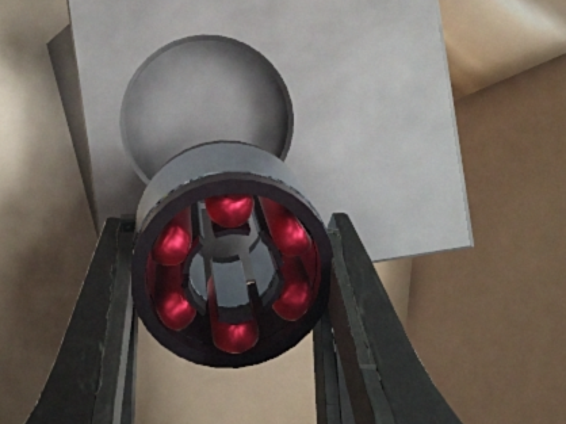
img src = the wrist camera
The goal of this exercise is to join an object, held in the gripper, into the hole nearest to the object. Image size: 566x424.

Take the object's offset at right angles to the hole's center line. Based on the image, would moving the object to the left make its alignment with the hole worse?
No
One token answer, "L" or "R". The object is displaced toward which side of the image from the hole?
R
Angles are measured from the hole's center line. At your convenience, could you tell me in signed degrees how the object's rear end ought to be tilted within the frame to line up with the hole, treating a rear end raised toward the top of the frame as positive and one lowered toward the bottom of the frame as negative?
+14.0°
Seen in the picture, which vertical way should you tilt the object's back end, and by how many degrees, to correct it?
Up, 14.0°
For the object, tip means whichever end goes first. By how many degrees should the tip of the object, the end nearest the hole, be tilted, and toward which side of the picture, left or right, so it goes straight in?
2.6° to the right
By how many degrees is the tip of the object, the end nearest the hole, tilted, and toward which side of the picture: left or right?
2.6° to the left
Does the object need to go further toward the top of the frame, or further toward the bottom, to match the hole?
Further toward the top
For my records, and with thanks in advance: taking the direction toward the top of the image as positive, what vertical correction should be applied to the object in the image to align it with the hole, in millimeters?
+20.7 mm
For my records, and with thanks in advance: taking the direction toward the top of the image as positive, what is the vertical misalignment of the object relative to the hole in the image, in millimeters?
-20.7 mm
